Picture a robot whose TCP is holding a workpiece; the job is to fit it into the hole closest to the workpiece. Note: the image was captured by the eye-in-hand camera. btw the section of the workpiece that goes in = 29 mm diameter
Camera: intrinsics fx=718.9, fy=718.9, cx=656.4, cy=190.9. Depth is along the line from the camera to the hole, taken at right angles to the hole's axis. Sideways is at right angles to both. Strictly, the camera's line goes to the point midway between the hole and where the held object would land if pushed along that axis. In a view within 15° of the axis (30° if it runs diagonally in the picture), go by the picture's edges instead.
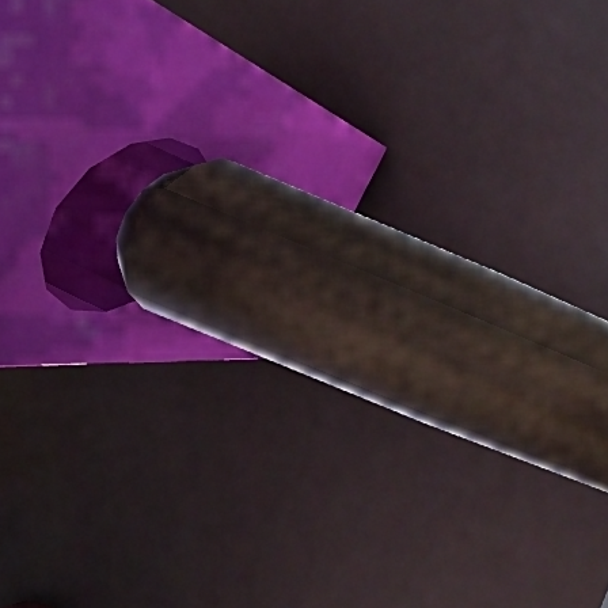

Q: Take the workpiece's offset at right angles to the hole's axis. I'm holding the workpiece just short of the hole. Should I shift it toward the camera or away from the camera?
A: I should shift it toward the camera.
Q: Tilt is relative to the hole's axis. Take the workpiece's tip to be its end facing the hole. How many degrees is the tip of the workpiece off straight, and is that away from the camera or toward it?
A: 5°, toward the camera
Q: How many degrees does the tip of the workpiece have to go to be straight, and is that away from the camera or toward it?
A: 5°, away from the camera
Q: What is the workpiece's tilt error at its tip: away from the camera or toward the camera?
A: The tip is off by 5° toward the camera.
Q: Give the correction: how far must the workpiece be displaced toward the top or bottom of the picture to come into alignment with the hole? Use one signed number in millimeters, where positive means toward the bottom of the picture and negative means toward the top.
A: +3 mm
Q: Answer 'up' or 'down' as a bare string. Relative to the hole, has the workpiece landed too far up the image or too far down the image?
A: up
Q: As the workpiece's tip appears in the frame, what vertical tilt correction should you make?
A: Tip tilted up
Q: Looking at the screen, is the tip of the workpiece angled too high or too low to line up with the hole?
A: Too low
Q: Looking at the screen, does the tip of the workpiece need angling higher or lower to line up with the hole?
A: Higher
